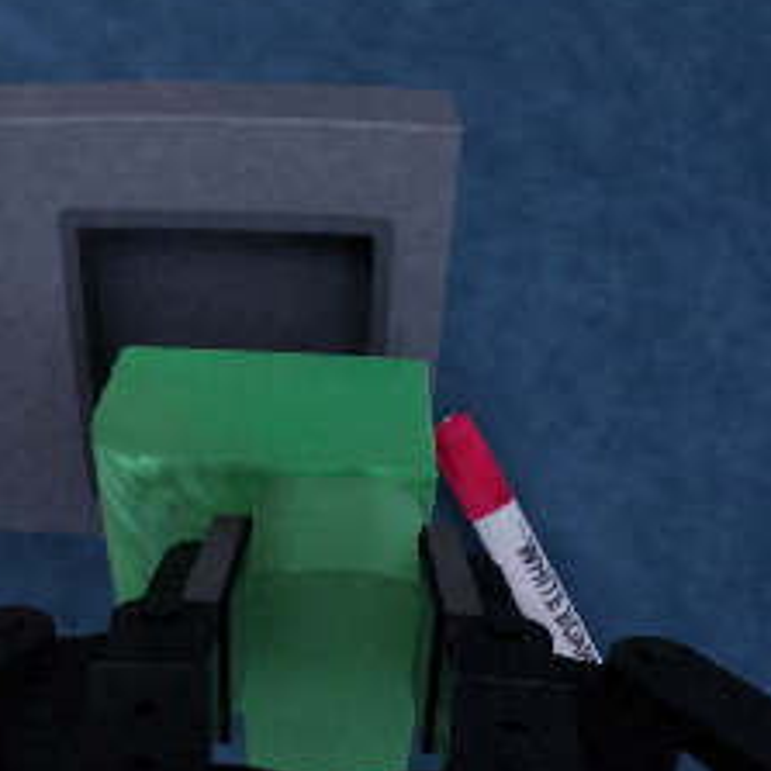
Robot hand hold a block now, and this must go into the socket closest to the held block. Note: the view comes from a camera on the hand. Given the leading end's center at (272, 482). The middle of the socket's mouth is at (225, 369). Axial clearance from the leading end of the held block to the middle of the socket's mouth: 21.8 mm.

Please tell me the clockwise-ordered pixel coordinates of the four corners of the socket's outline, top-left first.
(75, 226), (376, 234), (359, 495), (103, 484)
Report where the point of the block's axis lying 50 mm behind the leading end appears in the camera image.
(250, 659)
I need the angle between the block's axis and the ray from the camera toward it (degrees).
38°
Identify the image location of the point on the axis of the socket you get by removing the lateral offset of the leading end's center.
(214, 424)
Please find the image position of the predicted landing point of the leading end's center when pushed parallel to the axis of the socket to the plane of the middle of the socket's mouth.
(278, 424)
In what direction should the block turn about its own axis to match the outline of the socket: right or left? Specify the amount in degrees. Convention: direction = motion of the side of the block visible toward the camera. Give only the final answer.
0°
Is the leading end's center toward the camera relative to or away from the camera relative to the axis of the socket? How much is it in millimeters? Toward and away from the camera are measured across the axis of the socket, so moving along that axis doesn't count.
Away, 12.2 mm
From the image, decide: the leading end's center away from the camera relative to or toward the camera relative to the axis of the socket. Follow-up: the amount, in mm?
Away, 12.2 mm
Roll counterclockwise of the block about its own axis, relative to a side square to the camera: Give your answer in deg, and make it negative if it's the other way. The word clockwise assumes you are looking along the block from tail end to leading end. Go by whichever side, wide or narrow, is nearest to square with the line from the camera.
6
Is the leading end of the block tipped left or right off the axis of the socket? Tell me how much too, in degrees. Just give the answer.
Right, 1°
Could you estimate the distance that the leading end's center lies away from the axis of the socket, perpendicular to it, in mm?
18.5 mm
